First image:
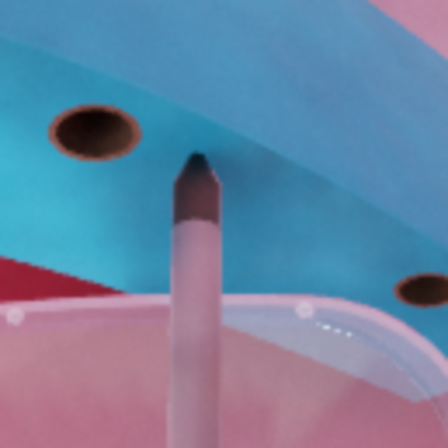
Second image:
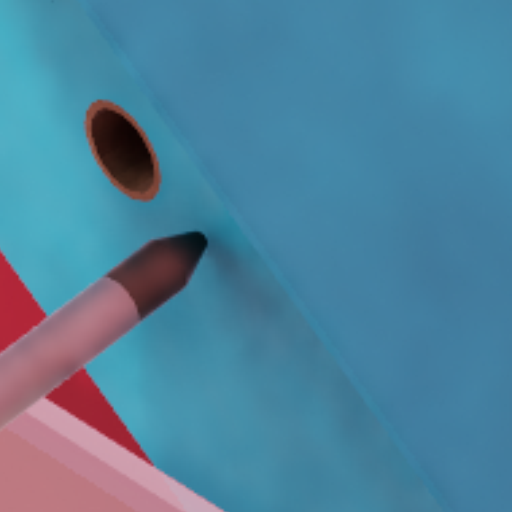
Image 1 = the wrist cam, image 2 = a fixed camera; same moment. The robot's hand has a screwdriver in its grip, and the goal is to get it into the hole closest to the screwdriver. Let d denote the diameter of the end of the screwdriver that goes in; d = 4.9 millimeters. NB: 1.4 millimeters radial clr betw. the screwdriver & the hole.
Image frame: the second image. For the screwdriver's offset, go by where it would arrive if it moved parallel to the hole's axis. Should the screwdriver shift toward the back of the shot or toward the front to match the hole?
Toward the back

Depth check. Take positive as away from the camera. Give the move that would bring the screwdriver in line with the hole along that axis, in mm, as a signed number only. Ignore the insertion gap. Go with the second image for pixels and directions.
+5

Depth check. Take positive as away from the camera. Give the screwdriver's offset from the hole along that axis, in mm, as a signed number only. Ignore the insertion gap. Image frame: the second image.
-5

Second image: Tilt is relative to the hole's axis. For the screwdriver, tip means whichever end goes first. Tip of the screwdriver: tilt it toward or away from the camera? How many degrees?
Away, 5°

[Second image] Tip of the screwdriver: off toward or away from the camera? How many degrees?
Toward, 5°

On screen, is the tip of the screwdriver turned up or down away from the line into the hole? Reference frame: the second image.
up

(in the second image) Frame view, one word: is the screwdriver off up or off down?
down

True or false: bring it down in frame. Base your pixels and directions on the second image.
False
